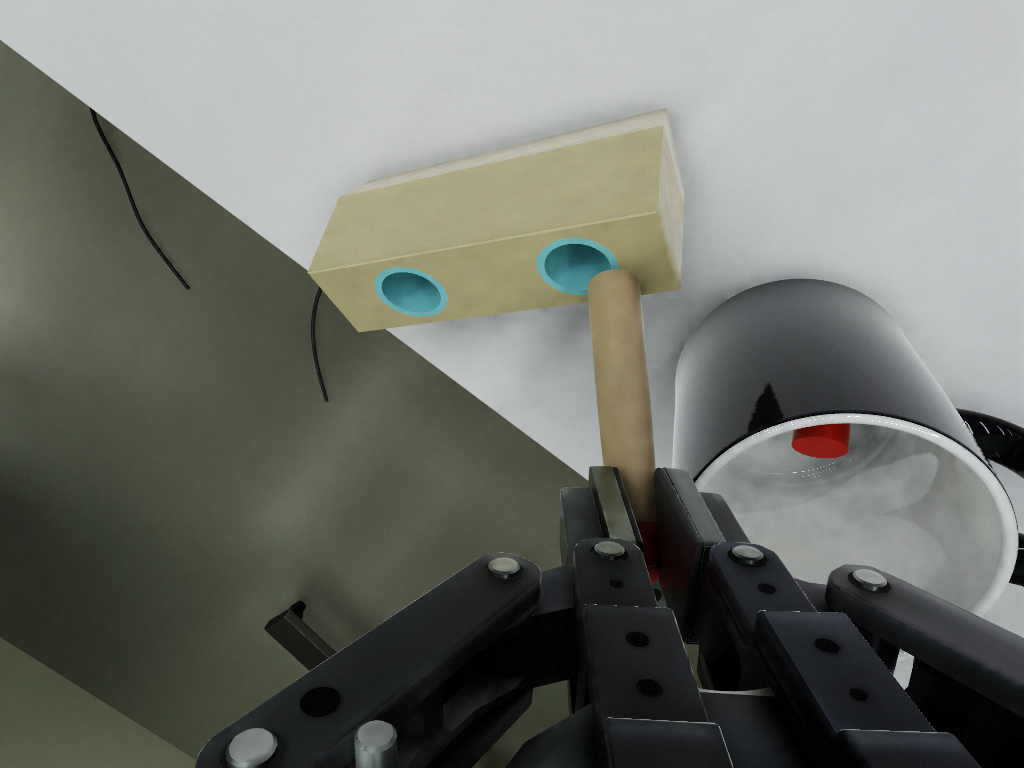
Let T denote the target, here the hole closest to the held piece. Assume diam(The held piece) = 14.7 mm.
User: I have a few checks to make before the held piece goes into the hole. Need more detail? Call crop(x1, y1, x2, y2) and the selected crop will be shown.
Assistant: crop(450, 210, 740, 500)
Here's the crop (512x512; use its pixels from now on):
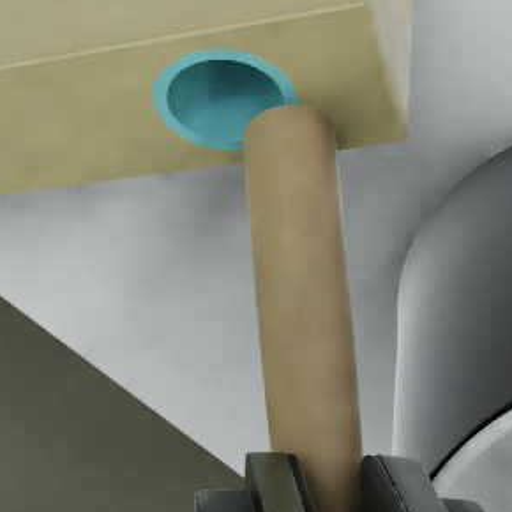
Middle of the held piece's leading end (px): [288, 136]
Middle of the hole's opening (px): [225, 101]
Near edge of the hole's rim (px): [229, 59]
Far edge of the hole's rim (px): [221, 140]
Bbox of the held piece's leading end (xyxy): [242, 104, 334, 166]
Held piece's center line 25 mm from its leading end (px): [299, 261]
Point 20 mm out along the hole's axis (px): [210, 199]
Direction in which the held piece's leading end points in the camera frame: [0.01, -0.82, 0.57]
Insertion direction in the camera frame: [0.16, -0.82, 0.54]
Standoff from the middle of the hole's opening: 1.9 mm
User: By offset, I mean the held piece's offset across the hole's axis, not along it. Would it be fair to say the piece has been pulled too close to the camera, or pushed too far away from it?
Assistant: pushed
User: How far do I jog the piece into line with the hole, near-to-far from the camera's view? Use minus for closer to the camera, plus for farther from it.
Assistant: -4.3 mm
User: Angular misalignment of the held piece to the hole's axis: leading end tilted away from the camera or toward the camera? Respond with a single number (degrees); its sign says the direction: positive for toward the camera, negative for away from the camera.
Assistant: -1
